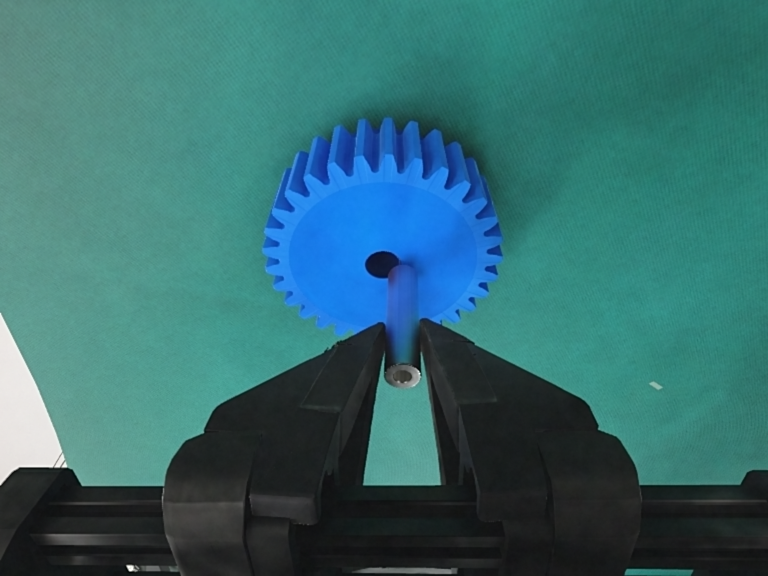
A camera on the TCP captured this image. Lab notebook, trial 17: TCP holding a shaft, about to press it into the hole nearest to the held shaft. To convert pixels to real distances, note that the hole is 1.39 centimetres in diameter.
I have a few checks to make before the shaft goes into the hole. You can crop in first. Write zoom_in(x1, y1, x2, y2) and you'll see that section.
zoom_in(300, 200, 460, 360)
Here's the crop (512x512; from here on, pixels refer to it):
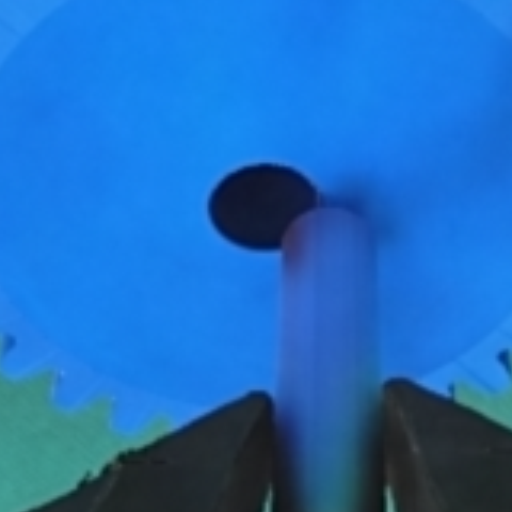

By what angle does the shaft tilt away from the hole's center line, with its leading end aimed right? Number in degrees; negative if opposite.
2

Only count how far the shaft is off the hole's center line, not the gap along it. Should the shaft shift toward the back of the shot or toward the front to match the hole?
Toward the front

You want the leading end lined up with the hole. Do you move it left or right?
left

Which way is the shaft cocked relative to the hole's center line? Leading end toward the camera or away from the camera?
away

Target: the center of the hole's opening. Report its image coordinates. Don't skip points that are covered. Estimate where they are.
(265, 208)

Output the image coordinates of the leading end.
(329, 244)

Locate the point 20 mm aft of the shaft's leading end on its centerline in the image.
(328, 346)

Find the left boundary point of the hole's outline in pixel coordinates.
(211, 210)

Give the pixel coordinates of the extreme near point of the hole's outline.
(264, 165)

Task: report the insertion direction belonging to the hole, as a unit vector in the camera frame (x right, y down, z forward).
[0.00, -0.68, 0.74]

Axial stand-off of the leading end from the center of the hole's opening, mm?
4 mm

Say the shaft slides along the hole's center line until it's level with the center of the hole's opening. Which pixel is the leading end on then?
(328, 223)
